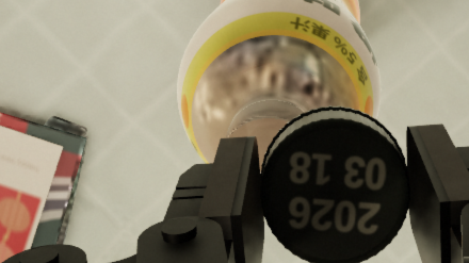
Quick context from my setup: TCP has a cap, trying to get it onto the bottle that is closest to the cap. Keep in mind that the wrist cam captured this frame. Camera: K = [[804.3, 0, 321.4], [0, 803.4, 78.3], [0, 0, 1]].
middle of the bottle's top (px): x=269, y=163
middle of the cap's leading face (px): x=333, y=178
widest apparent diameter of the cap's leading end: 146 px
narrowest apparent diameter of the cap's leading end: 144 px
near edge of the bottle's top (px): x=270, y=117
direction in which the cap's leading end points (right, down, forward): [-0.01, -0.05, 1.00]
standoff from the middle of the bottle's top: 38.5 mm
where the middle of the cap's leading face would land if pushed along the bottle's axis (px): x=329, y=118

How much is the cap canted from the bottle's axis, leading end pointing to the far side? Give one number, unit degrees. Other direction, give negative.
13

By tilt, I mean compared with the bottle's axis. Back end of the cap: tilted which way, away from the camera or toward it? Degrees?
Toward the camera, 13°

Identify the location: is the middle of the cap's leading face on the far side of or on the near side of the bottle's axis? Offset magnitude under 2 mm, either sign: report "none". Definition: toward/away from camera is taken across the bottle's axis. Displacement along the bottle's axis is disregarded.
near side

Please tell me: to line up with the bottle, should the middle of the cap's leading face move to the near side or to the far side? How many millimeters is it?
far side, 12.9 mm
